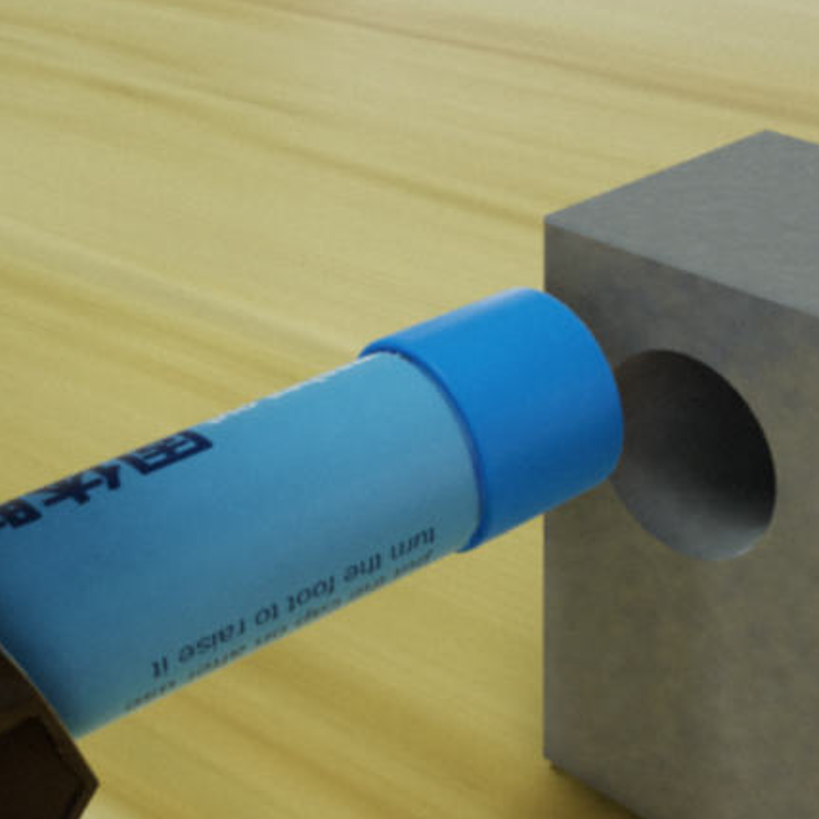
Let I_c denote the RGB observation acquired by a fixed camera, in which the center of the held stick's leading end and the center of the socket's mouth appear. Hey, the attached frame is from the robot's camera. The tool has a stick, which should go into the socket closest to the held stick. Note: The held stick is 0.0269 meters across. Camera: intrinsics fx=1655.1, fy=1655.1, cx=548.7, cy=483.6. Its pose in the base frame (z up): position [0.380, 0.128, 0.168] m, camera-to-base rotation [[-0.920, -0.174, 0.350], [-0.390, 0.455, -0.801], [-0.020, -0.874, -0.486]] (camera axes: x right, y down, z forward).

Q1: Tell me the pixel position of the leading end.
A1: (551, 388)
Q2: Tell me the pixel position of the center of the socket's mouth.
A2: (682, 456)
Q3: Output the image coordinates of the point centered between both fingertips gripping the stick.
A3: (8, 713)
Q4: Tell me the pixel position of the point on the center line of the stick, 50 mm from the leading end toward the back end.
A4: (193, 549)
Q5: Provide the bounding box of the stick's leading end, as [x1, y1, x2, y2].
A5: [482, 285, 626, 486]
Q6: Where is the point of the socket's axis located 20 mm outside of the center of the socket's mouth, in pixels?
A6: (574, 518)
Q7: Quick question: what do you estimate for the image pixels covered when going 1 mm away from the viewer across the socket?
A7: 5.6
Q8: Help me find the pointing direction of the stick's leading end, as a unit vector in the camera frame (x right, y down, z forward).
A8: [0.75, -0.37, 0.54]
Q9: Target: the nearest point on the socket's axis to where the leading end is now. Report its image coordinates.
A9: (626, 488)
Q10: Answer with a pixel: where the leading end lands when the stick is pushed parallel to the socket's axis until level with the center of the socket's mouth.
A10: (608, 360)
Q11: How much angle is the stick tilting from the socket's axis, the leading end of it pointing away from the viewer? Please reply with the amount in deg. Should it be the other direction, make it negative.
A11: -6
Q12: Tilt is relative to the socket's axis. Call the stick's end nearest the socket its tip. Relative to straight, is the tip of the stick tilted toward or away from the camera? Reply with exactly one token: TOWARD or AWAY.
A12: TOWARD
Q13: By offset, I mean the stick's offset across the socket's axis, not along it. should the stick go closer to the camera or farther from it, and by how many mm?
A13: closer to the camera, 3.7 mm
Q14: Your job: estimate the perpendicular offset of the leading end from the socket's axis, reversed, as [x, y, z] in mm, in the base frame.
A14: [-11.4, 4.1, -9.6]
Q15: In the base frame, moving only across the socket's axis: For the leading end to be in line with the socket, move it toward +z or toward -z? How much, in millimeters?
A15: -z, 9.6 mm
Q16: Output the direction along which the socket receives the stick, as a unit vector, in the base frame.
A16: [-0.34, -0.94, 0.00]
